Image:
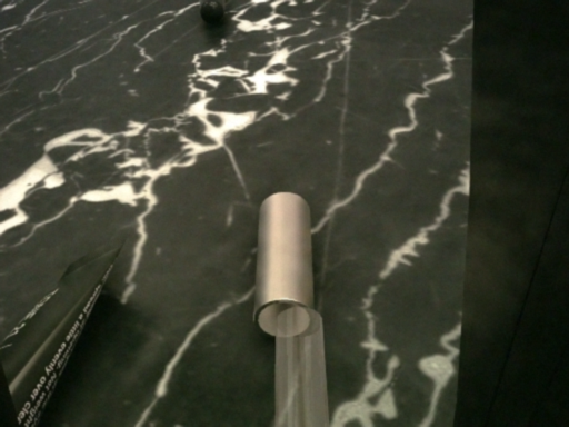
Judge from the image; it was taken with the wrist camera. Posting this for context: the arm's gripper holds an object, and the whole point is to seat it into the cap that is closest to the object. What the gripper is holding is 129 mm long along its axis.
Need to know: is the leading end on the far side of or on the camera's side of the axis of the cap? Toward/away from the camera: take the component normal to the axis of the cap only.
Camera's side

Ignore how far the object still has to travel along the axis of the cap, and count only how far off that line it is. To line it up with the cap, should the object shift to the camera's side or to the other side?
the other side

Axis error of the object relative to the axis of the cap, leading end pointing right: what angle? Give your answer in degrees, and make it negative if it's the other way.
-1
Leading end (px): (299, 322)
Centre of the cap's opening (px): (284, 320)
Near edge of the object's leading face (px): (299, 306)
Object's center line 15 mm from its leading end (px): (300, 379)
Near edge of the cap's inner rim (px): (283, 302)
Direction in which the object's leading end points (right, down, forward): [0.00, -0.66, 0.76]
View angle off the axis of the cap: 49°
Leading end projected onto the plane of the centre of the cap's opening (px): (299, 312)
